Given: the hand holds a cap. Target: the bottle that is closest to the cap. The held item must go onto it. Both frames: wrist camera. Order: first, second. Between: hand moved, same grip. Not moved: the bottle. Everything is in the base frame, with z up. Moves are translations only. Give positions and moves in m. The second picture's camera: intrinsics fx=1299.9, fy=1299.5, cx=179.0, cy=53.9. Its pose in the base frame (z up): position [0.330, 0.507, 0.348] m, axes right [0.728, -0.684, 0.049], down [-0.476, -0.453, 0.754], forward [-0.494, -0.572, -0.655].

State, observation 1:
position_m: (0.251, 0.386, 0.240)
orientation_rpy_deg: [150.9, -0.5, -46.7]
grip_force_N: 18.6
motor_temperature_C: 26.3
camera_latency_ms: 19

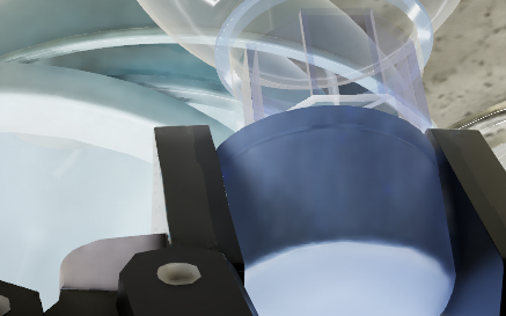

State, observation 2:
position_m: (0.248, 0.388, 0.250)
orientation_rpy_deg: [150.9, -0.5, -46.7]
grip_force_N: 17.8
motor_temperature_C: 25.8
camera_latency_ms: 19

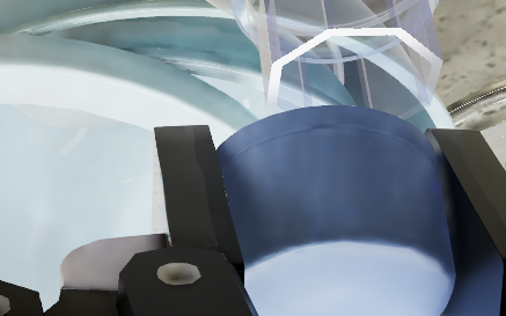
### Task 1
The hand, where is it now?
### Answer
(0.248, 0.388, 0.250)

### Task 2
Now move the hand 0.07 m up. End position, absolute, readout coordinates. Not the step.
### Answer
(0.248, 0.388, 0.320)

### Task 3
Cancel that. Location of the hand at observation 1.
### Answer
(0.251, 0.386, 0.240)
